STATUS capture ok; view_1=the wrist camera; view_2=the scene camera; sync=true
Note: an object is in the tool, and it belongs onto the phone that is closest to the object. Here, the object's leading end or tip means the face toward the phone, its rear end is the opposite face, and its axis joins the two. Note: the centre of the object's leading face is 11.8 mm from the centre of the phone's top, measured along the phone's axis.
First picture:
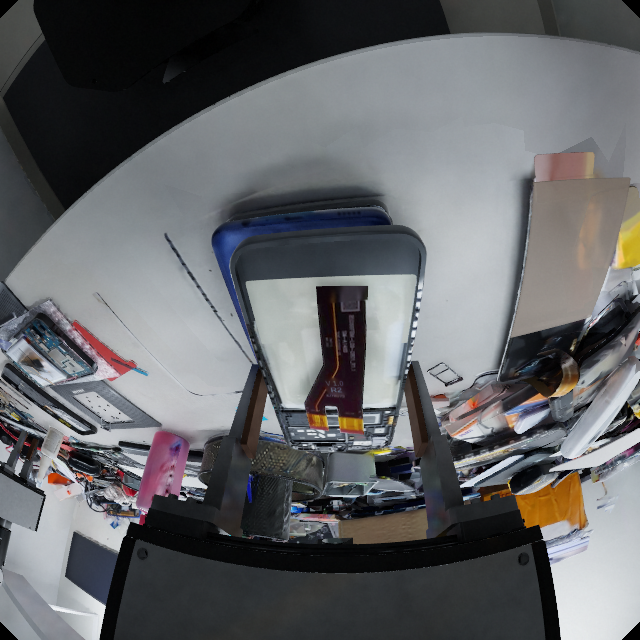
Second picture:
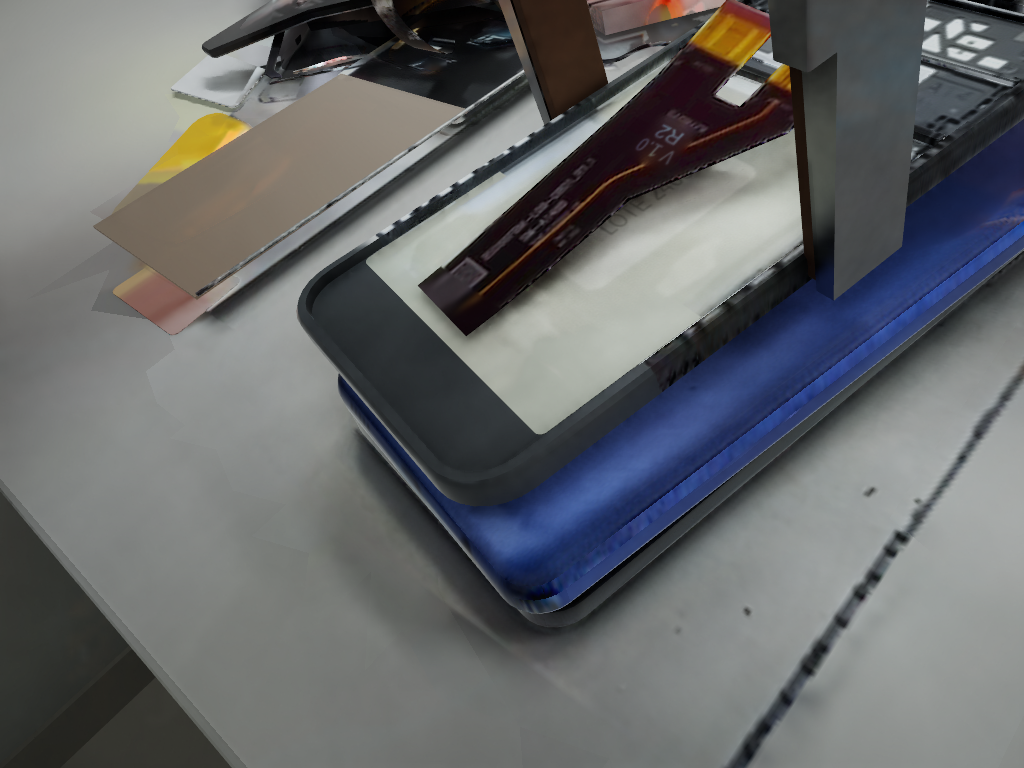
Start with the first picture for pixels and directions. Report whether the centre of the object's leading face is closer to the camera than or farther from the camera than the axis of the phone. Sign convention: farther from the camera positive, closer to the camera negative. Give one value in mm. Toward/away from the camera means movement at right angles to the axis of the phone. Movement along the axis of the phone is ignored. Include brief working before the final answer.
The first picture: leading end at (335, 374), phone at (318, 356)
The second picture: leading end at (697, 181), phone at (728, 247)
Let g be the gap along the axis, d the offset away from the first picture's camera, and s the offset to the right in the first picture
s ≈ 9.2 mm
In the first picture it looks 9.2 mm out along the axis: 0.78 g + 0.62 d - 0.02 s = 9.2
In the second picture it looks -5.4 mm across the axis (right is positive): 0.79 d - 0.61 s = -5.4
Solving: g = 11.8 mm, d = 0.3 mm
Final answer: 0.3
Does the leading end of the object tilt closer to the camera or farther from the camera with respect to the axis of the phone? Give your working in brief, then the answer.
Leading end at (335, 374)
20 mm back along its center line: (334, 405)
If it were straight, that would be at (335, 407)
The difference has a component of 1.5 px closer to the camera
At about 0.99 px/mm, that's 1.5 / 0.99 = 1.5 mm
Its rear end leans asin(1.5 / 20) = 4° that way, so its leading end points farther from the camera
Final answer: Farther
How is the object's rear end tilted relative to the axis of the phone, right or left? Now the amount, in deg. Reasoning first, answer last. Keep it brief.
Leading end at (335, 374)
20 mm back along its center line: (334, 405)
If it were straight, that would be at (335, 407)
The difference has a component of 0.8 px left
At about 2.05 px/mm, that's 0.8 / 2.05 = 0.4 mm
Its rear end leans asin(0.4 / 20) = 1° that way, so its leading end points right
Final answer: Left, 1 deg
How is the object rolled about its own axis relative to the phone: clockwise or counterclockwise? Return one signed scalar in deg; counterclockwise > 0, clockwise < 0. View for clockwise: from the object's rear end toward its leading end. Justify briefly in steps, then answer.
Across its leading end, its midline runs from (266, 374) to (405, 371)
Matched to the phone, that would run from (266, 375) to (405, 370)
So it's rolled about 2° clockwise
Final answer: -2
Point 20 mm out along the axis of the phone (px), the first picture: (317, 386)
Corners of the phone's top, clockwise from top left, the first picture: (205, 234), (392, 215), (378, 418), (282, 421)
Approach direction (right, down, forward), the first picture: [0.02, -0.70, 0.71]
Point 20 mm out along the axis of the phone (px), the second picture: (724, 164)
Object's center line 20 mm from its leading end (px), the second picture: (685, 95)
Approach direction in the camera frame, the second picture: [0.22, 0.68, 0.70]
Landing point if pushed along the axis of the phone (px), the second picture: (701, 228)
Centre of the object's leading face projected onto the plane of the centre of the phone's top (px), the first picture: (334, 356)
